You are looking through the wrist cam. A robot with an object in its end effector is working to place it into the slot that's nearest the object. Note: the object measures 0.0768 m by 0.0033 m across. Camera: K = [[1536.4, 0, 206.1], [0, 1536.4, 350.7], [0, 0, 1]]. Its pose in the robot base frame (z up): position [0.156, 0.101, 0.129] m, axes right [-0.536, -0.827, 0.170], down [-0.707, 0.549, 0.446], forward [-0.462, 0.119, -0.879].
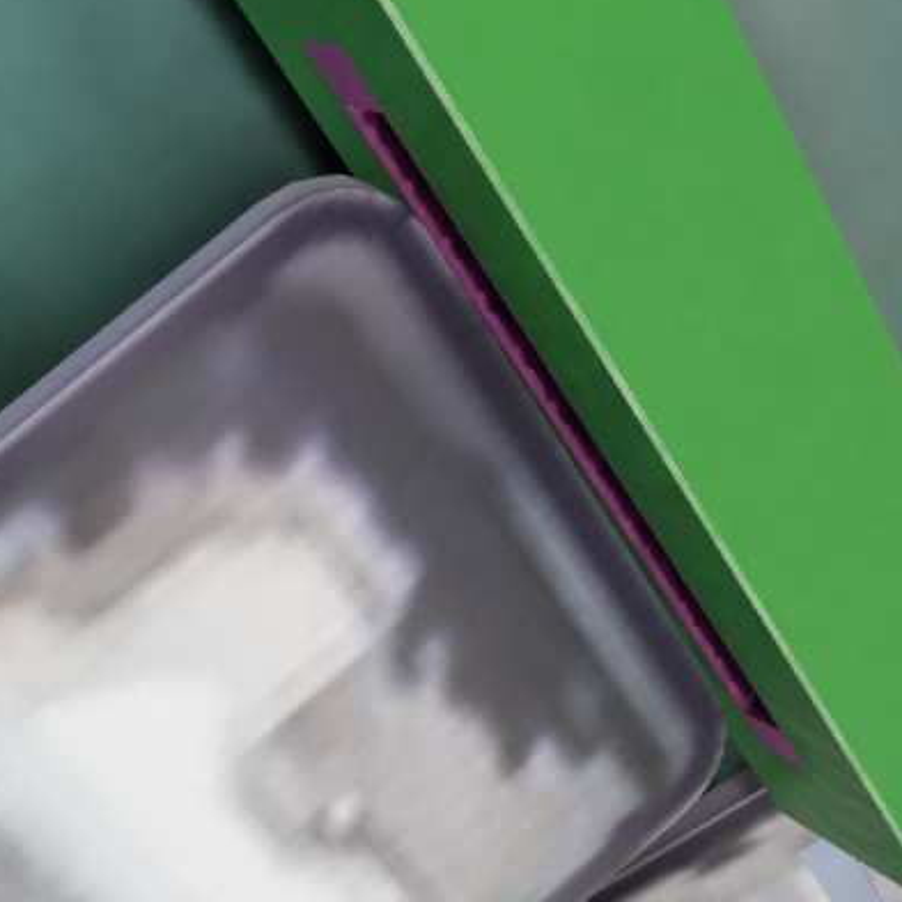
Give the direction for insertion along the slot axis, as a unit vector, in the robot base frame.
[0.01, -0.93, -0.36]
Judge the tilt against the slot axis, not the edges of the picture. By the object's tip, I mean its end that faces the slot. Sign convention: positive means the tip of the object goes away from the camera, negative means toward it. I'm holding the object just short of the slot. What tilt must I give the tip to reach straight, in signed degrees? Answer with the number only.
5.0
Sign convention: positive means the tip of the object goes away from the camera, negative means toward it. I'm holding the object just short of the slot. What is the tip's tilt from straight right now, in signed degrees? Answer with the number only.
-5.0
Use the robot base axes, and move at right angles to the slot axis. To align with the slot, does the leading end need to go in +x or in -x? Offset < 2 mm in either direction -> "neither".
neither
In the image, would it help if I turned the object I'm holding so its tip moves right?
No
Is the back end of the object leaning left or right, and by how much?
Left, 5.8°
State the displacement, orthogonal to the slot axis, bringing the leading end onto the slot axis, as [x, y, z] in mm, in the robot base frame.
[0.2, 0.2, -0.4]
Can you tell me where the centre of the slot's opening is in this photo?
(589, 456)
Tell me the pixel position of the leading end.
(578, 476)
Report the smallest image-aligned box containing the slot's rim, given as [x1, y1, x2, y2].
[347, 107, 782, 733]
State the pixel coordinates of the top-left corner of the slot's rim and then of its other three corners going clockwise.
(347, 107), (382, 113), (782, 733), (744, 712)
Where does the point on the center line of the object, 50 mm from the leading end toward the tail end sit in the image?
(130, 859)
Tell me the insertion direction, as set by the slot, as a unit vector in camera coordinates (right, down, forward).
[0.71, -0.68, 0.19]
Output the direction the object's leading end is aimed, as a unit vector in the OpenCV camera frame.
[0.77, -0.63, 0.09]
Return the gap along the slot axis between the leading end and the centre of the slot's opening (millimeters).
2.1 mm
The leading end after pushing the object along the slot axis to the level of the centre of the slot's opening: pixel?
(594, 459)
